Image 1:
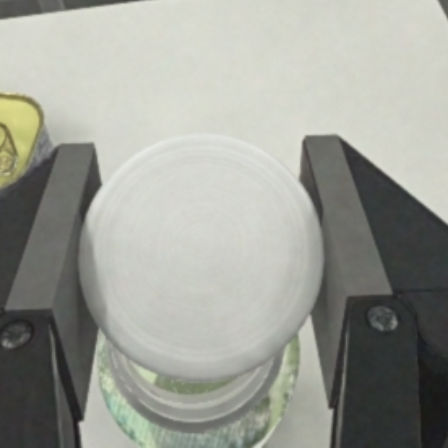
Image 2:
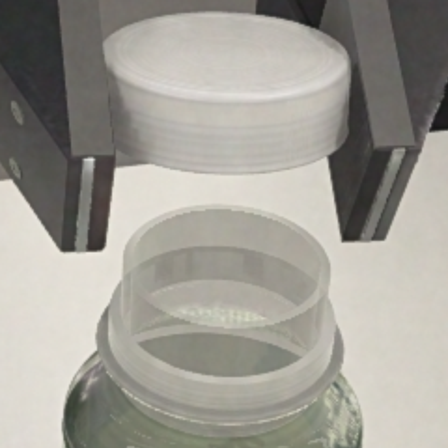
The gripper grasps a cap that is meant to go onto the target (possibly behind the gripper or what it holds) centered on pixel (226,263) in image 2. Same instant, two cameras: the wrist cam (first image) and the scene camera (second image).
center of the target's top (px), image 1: (192, 313)
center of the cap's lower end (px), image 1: (203, 258)
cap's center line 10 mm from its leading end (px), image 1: (201, 248)
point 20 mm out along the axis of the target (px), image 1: (187, 285)
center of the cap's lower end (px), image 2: (221, 124)
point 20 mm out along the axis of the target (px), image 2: (235, 162)
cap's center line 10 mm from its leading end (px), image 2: (224, 62)
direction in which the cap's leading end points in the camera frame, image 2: [-0.02, 0.87, 0.49]
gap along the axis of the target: 28.5 mm
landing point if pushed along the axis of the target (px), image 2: (209, 271)
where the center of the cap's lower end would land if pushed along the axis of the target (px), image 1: (207, 303)
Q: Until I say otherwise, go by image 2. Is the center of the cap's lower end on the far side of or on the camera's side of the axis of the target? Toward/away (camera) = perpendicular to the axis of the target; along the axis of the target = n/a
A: camera's side
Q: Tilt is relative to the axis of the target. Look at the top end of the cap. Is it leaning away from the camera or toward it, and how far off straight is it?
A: Away from the camera, 9 degrees
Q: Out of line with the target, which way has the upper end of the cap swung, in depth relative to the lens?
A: Away from the lens
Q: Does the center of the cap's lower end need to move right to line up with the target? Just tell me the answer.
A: yes
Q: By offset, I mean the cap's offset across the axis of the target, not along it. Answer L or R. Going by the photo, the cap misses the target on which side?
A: L
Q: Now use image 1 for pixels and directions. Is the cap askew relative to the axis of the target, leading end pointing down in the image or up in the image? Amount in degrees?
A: 10° up
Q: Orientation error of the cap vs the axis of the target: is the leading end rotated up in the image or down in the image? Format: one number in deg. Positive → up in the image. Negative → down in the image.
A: 10
